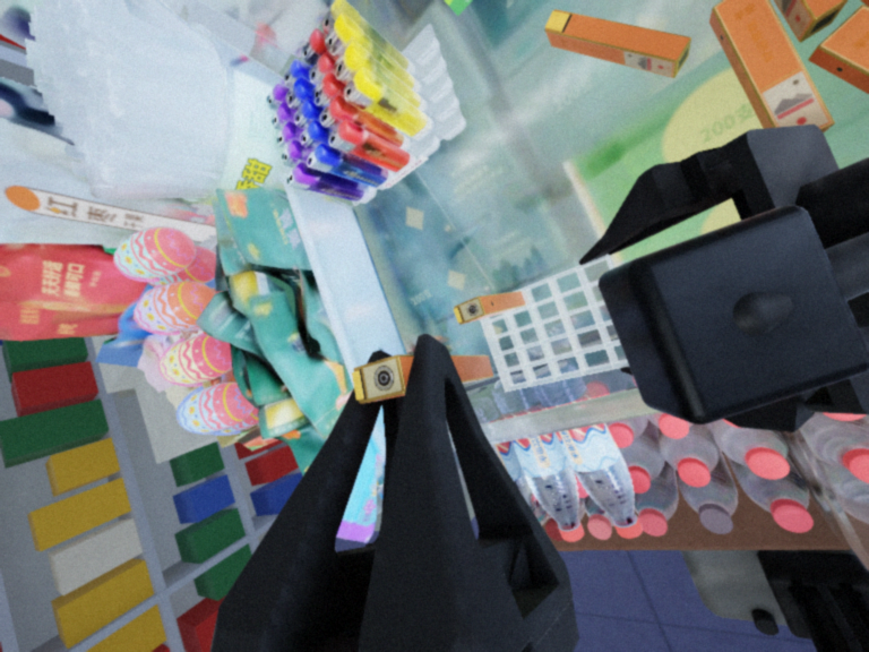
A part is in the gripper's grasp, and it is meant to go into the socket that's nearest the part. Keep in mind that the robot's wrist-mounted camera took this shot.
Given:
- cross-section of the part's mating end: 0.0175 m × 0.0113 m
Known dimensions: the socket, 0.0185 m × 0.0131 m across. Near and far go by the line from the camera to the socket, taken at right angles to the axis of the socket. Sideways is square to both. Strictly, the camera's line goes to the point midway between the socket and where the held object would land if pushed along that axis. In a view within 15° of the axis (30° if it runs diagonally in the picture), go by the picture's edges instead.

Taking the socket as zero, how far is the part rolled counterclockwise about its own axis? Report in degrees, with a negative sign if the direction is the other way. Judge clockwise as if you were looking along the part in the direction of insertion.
-1.2
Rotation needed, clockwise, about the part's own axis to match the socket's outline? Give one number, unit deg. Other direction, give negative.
-1.2
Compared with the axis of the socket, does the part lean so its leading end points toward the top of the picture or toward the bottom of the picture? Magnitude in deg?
7.8 degrees down
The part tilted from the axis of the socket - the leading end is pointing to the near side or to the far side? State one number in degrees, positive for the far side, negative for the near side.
10.6
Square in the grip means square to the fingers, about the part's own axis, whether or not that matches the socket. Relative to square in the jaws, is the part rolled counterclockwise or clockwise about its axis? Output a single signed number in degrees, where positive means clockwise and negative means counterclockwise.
1.0
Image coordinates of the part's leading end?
(475, 369)
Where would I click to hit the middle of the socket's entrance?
(524, 338)
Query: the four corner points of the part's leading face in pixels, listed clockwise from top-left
(458, 363), (488, 354), (494, 376), (463, 384)
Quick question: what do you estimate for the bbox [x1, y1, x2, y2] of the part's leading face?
[458, 354, 494, 384]
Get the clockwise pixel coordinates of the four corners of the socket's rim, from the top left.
(510, 333), (533, 326), (540, 343), (516, 350)
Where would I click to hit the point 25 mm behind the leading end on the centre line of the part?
(455, 371)
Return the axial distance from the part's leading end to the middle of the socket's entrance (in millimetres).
83
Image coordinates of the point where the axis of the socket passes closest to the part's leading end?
(473, 364)
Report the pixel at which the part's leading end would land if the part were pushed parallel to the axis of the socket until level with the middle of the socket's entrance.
(526, 342)
